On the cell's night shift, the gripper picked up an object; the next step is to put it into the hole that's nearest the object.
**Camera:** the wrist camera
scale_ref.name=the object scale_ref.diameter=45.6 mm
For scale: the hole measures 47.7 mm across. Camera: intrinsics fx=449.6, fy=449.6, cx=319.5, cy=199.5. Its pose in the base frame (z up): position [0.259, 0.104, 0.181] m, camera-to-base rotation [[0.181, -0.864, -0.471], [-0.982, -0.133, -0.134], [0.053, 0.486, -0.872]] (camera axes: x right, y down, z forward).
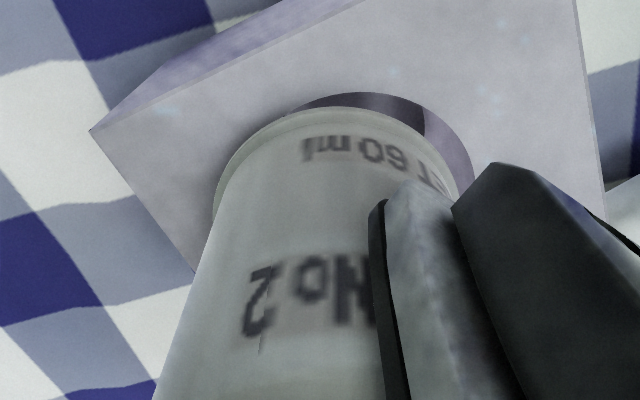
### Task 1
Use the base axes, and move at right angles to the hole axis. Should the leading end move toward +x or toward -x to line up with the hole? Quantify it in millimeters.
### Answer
+x, 0.9 mm
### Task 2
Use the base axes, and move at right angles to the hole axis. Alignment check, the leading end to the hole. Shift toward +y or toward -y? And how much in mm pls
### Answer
-y, 3.9 mm
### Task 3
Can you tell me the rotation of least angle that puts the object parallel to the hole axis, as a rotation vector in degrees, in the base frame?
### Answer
[4, 1, 0]
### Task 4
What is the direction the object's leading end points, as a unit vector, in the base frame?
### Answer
[0.02, -0.07, -1.00]
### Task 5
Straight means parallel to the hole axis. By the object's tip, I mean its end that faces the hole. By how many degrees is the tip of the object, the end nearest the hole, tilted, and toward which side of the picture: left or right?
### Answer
4.2° to the right
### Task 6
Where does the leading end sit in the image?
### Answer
(335, 222)
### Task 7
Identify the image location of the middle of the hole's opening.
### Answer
(354, 212)
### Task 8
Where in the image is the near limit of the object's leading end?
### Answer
(311, 107)
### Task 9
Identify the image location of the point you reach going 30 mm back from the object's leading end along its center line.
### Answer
(338, 345)
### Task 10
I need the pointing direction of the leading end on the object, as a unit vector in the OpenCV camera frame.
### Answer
[0.02, -0.50, 0.87]
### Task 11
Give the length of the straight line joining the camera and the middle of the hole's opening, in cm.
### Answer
8.9 cm
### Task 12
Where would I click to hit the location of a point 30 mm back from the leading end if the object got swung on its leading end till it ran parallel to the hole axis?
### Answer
(354, 343)
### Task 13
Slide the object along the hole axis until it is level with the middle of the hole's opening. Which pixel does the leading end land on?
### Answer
(334, 213)
